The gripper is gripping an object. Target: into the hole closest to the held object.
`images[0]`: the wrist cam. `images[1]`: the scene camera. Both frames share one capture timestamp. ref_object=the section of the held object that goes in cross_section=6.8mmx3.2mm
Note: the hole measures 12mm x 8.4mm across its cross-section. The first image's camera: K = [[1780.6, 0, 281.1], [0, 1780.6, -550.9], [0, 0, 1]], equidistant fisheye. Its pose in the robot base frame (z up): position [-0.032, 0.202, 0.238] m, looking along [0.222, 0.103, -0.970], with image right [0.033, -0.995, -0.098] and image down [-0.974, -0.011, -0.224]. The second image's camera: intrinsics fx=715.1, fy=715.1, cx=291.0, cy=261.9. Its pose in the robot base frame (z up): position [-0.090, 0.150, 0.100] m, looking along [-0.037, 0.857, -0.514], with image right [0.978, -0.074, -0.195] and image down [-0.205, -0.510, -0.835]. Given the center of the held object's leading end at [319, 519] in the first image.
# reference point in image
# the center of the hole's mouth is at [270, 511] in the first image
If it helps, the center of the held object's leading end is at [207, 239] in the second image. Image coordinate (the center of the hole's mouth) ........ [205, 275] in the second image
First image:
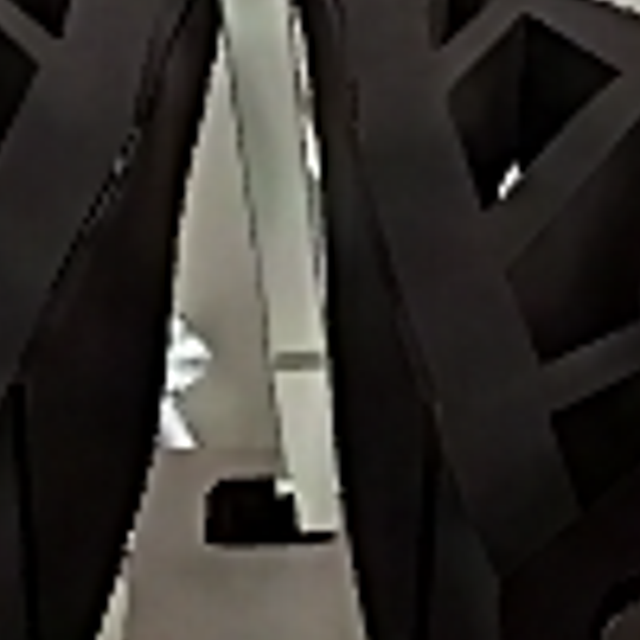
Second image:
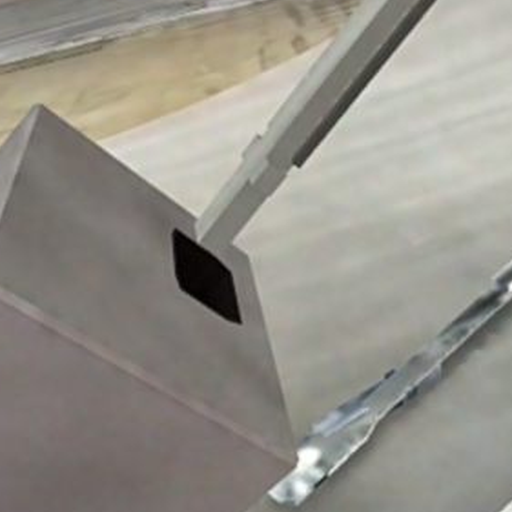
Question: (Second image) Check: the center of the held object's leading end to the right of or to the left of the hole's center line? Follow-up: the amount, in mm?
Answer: left, 2.5 mm

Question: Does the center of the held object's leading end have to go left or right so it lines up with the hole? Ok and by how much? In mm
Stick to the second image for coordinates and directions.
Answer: right, 2.5 mm

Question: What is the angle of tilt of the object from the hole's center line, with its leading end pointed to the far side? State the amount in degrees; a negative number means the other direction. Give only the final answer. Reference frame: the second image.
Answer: 3.6

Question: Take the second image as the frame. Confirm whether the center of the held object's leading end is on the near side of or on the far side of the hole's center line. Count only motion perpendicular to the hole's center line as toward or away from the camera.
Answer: near side

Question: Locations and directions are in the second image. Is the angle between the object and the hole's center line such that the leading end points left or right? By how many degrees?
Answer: right, 5.2°
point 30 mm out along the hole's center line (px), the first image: [238, 331]
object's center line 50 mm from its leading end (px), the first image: [281, 225]
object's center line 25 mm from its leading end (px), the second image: [369, 33]
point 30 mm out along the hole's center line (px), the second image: [402, 76]
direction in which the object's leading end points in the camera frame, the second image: [-0.61, 0.72, 0.33]
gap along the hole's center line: 5.6 mm
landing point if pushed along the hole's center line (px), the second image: [170, 277]
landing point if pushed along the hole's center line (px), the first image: [323, 549]
